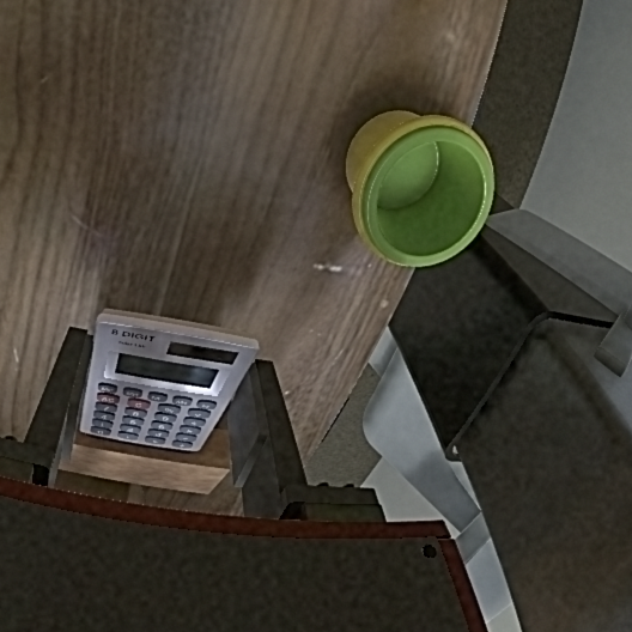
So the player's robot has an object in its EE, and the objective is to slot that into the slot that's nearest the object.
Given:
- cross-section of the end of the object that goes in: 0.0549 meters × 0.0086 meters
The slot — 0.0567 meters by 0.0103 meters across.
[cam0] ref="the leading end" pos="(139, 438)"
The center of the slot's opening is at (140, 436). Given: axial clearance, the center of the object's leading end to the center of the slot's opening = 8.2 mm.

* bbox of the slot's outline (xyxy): [80, 417, 198, 453]
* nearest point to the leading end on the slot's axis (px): (142, 430)
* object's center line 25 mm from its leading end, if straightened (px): (147, 416)
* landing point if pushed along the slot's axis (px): (137, 444)
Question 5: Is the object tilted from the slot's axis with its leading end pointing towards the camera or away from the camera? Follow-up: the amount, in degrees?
4 deg towards
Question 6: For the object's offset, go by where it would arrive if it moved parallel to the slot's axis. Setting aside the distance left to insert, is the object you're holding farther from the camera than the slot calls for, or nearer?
Nearer
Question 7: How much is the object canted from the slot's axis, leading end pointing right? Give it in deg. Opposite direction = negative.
-1
